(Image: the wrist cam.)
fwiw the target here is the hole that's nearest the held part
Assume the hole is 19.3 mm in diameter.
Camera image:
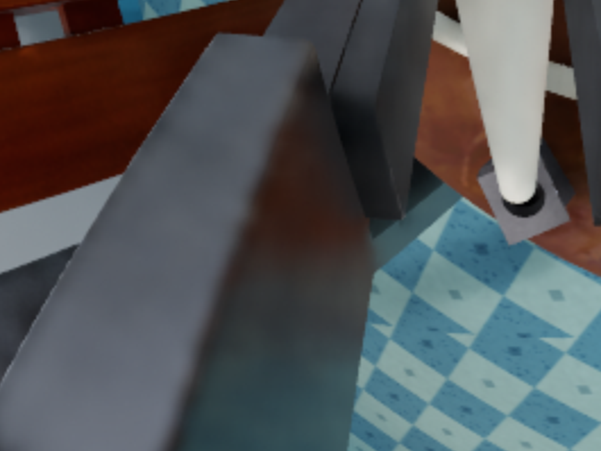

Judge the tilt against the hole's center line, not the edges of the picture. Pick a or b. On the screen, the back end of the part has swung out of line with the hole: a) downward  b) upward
b
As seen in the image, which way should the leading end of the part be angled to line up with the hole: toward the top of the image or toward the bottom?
top
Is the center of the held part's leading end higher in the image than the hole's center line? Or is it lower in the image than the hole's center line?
Higher
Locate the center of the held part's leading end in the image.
x=517, y=186
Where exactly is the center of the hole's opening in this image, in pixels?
x=523, y=197
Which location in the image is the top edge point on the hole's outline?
x=523, y=177
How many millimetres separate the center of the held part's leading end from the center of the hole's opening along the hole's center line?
Unclear when looking along the axis: about 0 to 20 mm. A side view would settle it.
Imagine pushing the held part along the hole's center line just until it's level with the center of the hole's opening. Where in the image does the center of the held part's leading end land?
x=517, y=184
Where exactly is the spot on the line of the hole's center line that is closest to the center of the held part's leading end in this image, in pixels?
x=523, y=199
